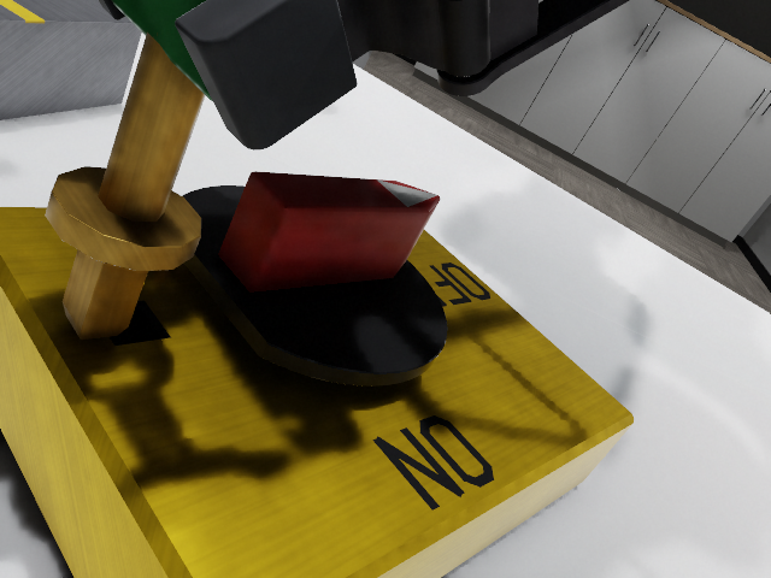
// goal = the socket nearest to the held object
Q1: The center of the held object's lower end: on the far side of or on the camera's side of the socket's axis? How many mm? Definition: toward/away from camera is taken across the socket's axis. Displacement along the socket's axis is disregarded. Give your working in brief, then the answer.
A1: Bottom at (91, 326), socket at (130, 322)
Gap along the axis ≈ 1.0 mm
Pushed straight in, it lands at (90, 330)
Its miss has a component of 18.1 px towards the camera
Scale that way ≈ 3.28 px/mm
Offset = 18.1 / 3.28 = 5.5 mm
=> 5.5 mm to the camera's side
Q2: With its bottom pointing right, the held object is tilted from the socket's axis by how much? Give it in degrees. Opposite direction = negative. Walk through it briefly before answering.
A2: Bottom at (91, 326)
50 mm back along its center line: (172, 79)
If it were straight, that would be at (168, 78)
The difference has a component of 3.9 px right
At about 7.04 px/mm, that's 3.9 / 7.04 = 0.6 mm
Its upper end leans asin(0.6 / 50) = 1° that way, so its bottom points left
=> -1
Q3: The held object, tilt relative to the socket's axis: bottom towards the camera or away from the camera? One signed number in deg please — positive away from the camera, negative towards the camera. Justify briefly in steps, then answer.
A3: If it were straight, the held object would be seen about 51° from end-on
It's seen about 52° from end-on
Its upper end leans 52 - 51 = 1° away from the camera, so its bottom points towards the camera
=> -1
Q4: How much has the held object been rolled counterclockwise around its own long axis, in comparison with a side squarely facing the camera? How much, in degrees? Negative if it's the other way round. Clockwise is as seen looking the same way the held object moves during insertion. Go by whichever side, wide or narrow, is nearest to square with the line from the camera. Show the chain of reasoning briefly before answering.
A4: Across its bottom, its midline runs from (70, 328) to (112, 324)
Square to the camera, that would run from (69, 320) to (114, 331)
So it's rolled about 33° counterclockwise
=> +33
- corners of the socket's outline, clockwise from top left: (92, 307), (143, 302), (167, 336), (116, 343)
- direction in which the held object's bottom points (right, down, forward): [-0.44, 0.78, 0.44]
